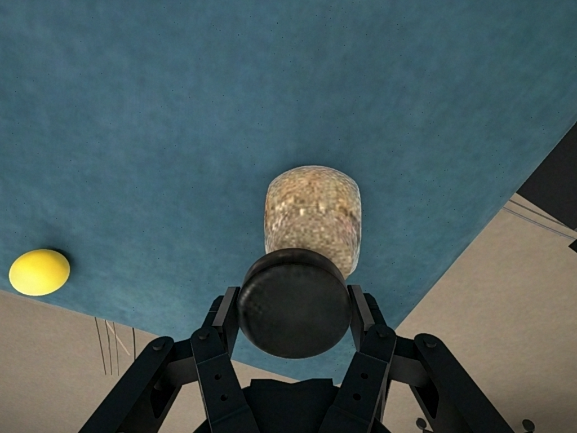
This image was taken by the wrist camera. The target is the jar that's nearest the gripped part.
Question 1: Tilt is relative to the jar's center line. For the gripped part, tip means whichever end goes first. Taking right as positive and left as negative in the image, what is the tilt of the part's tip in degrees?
-3°

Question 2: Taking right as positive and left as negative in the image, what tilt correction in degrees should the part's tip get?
3°

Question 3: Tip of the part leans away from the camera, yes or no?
Yes

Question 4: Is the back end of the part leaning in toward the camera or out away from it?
toward

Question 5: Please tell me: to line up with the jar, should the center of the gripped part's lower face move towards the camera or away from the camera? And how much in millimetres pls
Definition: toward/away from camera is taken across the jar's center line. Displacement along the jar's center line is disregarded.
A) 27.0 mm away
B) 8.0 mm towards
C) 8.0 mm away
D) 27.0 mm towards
B

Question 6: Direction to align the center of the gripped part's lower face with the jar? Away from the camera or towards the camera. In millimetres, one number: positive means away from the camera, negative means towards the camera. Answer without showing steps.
-8.0

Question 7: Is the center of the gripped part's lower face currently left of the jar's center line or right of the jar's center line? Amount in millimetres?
left, 10.1 mm

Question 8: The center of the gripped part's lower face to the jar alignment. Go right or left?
right

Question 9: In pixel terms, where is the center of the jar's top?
[311, 263]

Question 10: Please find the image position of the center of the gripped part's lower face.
[293, 295]

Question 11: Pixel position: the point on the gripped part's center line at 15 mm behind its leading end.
[293, 310]

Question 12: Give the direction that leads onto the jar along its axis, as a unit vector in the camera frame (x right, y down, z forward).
[0.09, -0.48, 0.87]

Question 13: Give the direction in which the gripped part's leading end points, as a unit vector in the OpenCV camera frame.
[0.03, -0.33, 0.94]

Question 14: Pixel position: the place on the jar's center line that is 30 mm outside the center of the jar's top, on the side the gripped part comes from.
[310, 296]

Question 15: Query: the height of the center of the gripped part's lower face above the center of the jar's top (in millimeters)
22.2 mm

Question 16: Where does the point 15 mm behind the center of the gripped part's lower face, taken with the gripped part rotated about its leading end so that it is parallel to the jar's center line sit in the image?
[292, 314]

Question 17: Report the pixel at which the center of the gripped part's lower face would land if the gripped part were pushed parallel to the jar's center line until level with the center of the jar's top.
[296, 271]

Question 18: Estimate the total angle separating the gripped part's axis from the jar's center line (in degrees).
10 degrees
